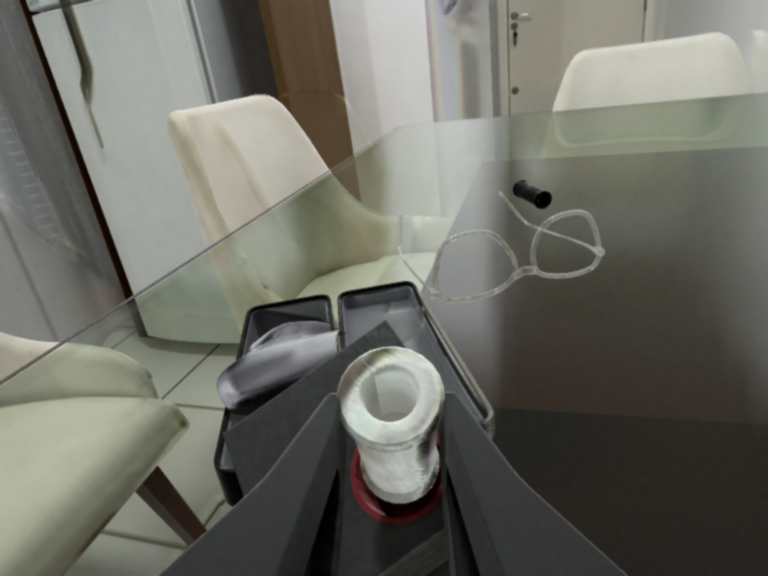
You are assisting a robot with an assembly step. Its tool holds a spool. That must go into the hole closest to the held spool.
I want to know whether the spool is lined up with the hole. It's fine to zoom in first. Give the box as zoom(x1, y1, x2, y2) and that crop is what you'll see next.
zoom(290, 250, 600, 560)
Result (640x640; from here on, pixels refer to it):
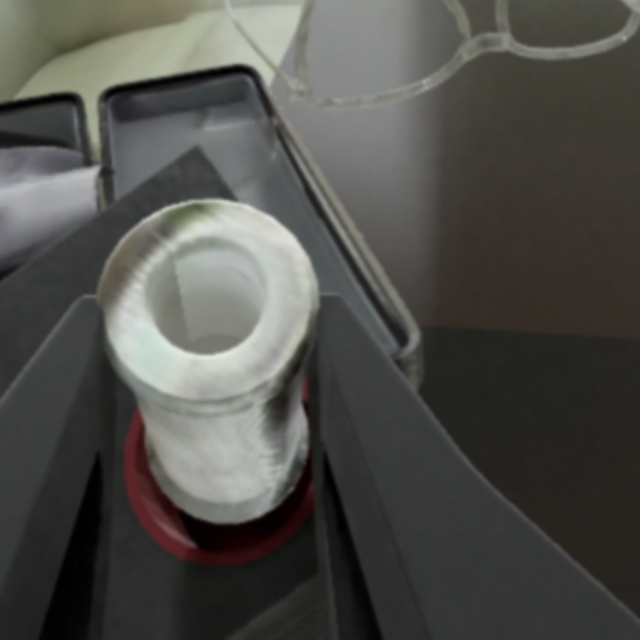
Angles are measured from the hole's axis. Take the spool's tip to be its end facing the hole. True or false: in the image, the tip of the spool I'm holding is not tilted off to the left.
False
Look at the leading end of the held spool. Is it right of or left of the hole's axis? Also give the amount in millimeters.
Right, 3 mm
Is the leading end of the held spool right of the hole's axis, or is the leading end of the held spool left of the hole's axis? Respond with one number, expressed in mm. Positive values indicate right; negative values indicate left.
3
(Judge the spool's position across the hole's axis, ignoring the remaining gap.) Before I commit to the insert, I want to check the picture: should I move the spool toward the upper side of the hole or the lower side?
Move it toward the upper side in the picture.
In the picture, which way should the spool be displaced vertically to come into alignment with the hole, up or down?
Up
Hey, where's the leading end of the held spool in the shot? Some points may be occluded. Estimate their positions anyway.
(227, 439)
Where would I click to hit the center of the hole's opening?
(223, 448)
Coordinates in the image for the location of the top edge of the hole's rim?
(222, 355)
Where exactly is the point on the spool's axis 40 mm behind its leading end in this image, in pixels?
(207, 334)
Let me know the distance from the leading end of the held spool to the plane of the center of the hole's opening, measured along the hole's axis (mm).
9 mm
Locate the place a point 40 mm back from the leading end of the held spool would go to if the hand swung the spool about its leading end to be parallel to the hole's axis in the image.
(111, 335)
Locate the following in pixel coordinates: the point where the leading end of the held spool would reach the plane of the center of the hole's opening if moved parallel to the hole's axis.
(247, 457)
